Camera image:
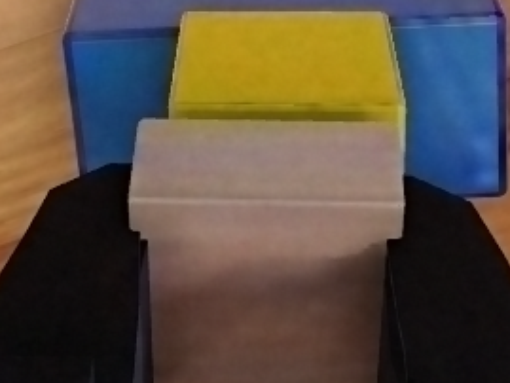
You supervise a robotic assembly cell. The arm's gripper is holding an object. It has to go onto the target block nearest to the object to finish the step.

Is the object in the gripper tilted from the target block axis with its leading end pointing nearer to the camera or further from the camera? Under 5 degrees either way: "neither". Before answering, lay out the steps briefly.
Leading end at (266, 218)
10 mm back along its center line: (265, 277)
If it were straight, that would be at (266, 262)
The difference has a component of 15.2 px further from the camera
At about 7.71 px/mm, that's 15.2 / 7.71 = 2.0 mm
Its back end leans asin(2.0 / 10) = 12° that way, so its leading end points nearer to the camera
So: Nearer
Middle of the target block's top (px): (287, 214)
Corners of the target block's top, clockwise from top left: (167, 103), (408, 104), (400, 318), (172, 317)
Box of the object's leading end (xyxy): [138, 116, 398, 313]
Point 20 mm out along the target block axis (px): (287, 303)
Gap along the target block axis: 5.1 mm
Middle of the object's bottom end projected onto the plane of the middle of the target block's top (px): (267, 198)
